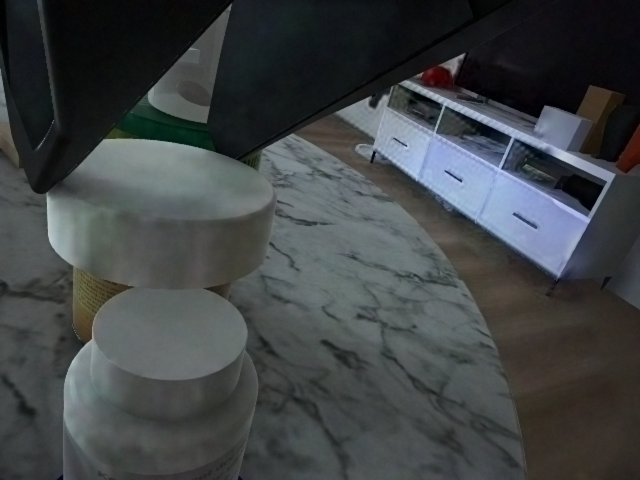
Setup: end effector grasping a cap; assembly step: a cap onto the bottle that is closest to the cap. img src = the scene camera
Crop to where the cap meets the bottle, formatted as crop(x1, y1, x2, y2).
crop(0, 120, 360, 480)
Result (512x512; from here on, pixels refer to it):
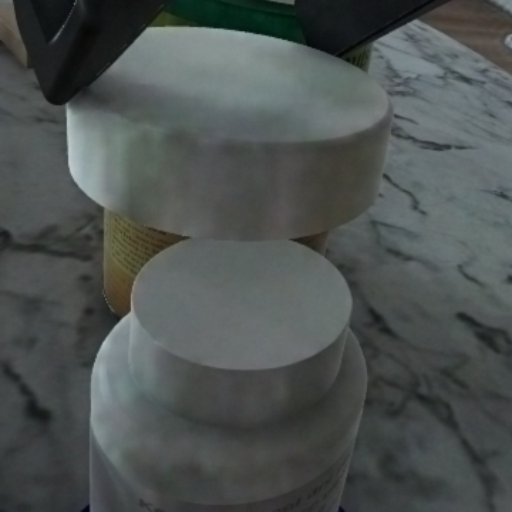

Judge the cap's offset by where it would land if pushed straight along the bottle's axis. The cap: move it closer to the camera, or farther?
Farther

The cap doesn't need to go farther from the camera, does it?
Yes, it does.

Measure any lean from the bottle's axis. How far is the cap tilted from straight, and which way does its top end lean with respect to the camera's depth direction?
1.6 degrees, top end away from the camera

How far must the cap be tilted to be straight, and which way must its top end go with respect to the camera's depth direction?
1.6 degrees, top end toward the camera
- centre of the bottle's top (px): (248, 291)
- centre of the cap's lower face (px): (235, 163)
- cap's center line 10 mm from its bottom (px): (241, 106)
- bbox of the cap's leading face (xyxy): [68, 104, 378, 245]
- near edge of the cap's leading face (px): (221, 245)
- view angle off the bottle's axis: 50.8 degrees
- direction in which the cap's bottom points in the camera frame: [-0.23, 0.88, 0.42]
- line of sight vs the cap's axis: 62.5 degrees
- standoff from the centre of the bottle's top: 31.3 mm
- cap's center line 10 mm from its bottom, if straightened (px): (241, 106)
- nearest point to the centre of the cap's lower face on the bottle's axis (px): (267, 147)
